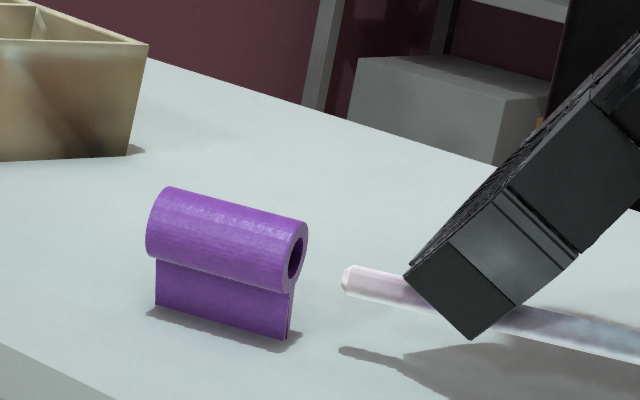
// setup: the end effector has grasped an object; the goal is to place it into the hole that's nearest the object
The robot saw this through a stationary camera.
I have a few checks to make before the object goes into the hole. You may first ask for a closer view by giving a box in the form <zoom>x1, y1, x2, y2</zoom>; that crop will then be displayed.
<zoom>280, 150, 450, 320</zoom>
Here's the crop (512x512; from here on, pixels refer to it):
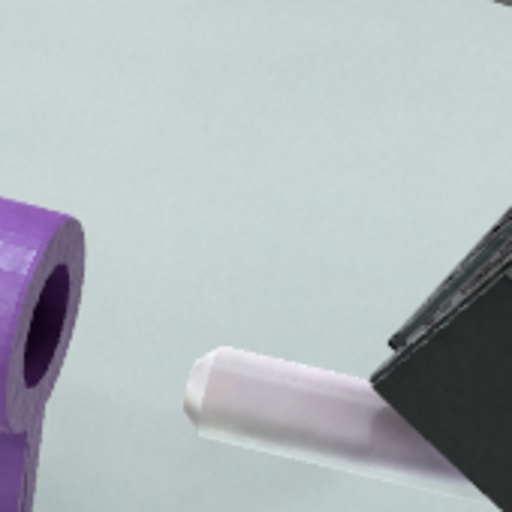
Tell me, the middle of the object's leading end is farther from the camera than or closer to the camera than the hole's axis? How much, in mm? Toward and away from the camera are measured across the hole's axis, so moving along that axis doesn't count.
farther, 8.7 mm
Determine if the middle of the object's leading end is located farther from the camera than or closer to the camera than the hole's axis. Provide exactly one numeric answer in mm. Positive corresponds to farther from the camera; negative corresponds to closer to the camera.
8.7
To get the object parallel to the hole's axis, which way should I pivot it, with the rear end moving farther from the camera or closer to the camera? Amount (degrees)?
closer, 5 deg
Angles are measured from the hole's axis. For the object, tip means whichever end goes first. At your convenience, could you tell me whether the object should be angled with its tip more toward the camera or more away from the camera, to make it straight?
Away
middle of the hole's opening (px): (46, 325)
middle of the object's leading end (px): (190, 386)
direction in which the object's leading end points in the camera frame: [-0.96, -0.22, 0.16]
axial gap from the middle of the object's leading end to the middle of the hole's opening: 12.9 mm
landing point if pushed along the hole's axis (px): (63, 351)
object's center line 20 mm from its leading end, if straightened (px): (391, 441)
